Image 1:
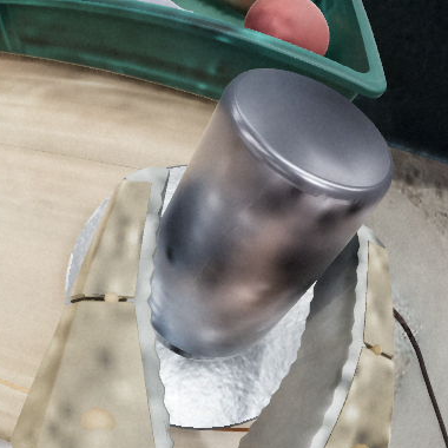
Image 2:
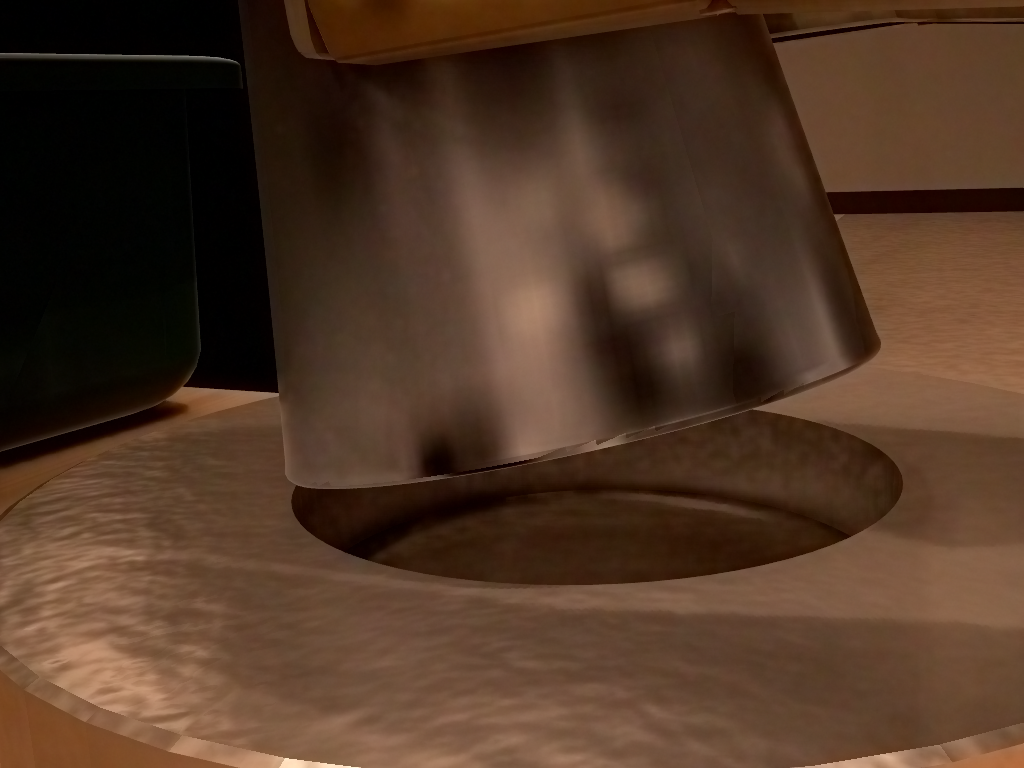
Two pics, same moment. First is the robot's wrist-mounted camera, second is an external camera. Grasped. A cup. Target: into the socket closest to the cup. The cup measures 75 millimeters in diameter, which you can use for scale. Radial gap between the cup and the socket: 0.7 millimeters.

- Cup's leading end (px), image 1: [212, 283]
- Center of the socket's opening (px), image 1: [210, 288]
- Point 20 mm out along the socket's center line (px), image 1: [218, 281]
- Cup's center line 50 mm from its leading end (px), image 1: [247, 231]
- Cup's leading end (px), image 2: [579, 408]
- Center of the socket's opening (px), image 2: [591, 471]
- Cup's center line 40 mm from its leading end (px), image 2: [509, 96]
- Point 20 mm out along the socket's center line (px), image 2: [585, 317]
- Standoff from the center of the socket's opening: 8.4 mm
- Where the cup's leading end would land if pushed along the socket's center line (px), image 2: [582, 472]
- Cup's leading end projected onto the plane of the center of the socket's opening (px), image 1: [208, 286]
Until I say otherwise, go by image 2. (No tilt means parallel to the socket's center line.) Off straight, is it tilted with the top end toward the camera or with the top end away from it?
Top away
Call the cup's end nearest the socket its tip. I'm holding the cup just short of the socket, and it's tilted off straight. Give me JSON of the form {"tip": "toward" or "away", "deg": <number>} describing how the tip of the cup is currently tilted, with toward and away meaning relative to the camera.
{"tip": "toward", "deg": 7.1}
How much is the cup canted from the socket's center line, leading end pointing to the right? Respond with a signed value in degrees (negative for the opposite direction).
10.3
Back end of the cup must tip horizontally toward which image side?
Right
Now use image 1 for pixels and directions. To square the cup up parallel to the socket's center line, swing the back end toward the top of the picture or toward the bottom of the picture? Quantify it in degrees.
Down, 11.8 degrees
